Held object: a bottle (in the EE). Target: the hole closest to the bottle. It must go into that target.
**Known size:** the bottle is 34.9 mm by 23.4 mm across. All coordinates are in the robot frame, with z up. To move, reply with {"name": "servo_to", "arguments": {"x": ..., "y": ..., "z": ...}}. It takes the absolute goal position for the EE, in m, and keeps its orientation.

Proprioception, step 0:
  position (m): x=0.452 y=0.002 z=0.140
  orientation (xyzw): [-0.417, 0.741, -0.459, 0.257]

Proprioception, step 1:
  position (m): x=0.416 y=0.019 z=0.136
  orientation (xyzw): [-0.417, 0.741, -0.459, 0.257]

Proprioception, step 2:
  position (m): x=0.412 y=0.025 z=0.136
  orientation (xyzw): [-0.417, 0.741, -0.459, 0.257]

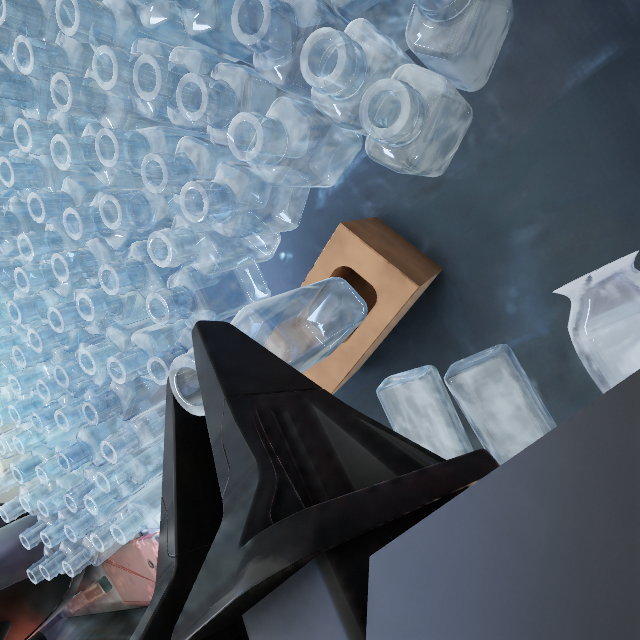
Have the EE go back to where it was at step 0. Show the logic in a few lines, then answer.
Now at x=0.412 y=0.025 z=0.136
Move by x=0.040 y=-0.023 z=0.004
x: 0.412 + 0.040 = 0.452
y: 0.025 - 0.023 = 0.002
z: 0.136 + 0.004 = 0.140
Answer: {"name": "servo_to", "arguments": {"x": 0.452, "y": 0.002, "z": 0.140}}

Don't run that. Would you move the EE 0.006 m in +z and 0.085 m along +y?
{"name": "servo_to", "arguments": {"x": 0.412, "y": 0.110, "z": 0.142}}

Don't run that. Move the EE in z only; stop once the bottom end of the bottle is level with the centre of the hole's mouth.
{"name": "servo_to", "arguments": {"x": 0.412, "y": 0.025, "z": 0.118}}
